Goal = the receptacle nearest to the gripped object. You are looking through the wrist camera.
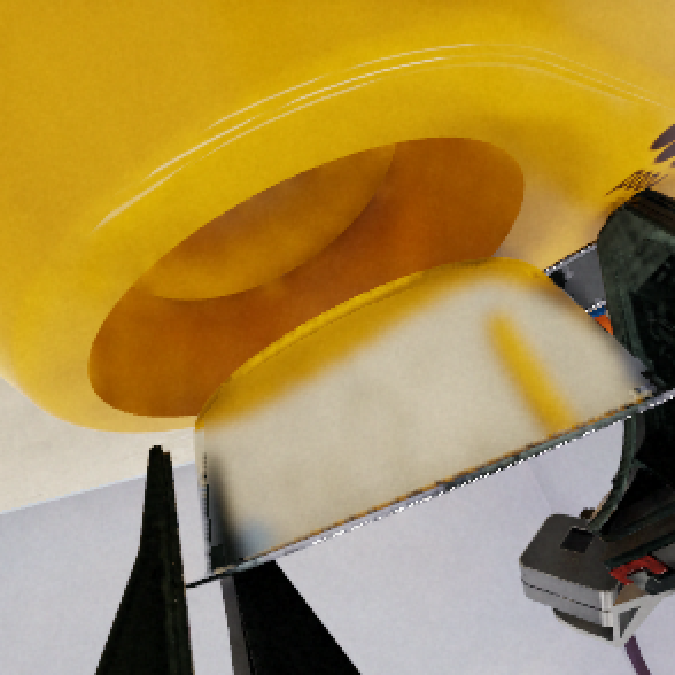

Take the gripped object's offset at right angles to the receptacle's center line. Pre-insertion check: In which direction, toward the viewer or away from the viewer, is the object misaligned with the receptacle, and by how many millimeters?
Away from the viewer, 3.8 mm

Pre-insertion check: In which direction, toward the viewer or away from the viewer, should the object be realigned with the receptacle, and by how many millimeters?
Toward the viewer, 3.8 mm

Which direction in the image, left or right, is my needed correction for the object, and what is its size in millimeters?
Left, 8.2 mm

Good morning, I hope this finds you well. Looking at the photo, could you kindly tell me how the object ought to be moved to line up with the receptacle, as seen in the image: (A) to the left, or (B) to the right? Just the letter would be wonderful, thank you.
A

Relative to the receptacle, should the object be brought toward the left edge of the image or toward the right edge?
It should be brought toward the left edge.
